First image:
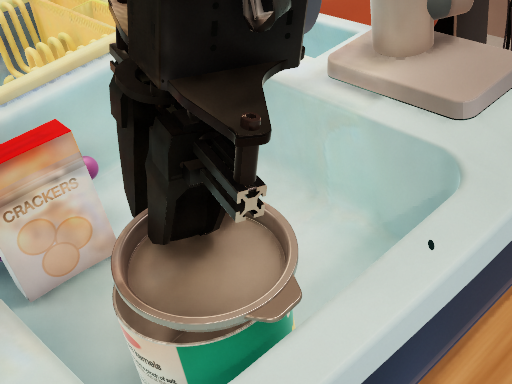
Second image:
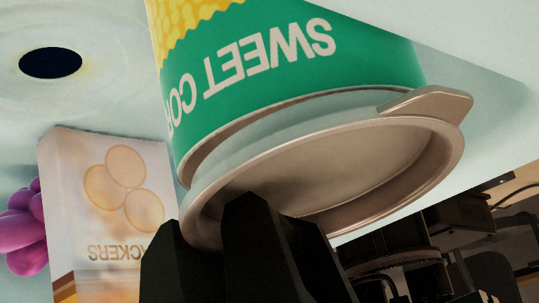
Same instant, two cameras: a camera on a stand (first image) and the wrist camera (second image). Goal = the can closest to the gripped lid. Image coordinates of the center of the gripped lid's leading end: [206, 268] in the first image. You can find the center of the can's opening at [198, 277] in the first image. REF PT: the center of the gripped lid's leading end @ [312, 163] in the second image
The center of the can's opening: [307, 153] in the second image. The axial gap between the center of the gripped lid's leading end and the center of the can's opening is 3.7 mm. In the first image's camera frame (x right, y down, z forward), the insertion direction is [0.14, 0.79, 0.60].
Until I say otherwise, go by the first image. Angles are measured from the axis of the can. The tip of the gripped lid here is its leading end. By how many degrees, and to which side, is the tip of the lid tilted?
5° to the left
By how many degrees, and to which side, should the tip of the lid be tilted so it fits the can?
5° to the right
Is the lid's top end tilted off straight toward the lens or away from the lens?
Toward the lens, 4 degrees.
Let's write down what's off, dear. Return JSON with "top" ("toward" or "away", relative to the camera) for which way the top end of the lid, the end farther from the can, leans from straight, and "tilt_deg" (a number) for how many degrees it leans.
{"top": "toward", "tilt_deg": 4}
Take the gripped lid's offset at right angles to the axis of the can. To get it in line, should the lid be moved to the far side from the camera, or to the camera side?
To the far side from the camera, 1.0 mm.
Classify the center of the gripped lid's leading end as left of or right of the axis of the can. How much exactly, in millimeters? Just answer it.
right, 3.4 mm
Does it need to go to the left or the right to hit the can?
left
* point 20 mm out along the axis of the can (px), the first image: [186, 232]
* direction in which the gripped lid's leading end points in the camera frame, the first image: [0.05, 0.76, 0.64]
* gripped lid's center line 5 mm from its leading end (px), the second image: [318, 183]
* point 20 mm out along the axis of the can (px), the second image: [331, 237]
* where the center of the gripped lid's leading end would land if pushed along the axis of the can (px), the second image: [307, 148]
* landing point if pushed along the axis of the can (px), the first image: [208, 276]
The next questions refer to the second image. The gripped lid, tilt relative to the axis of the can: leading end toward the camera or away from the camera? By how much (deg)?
away, 5°
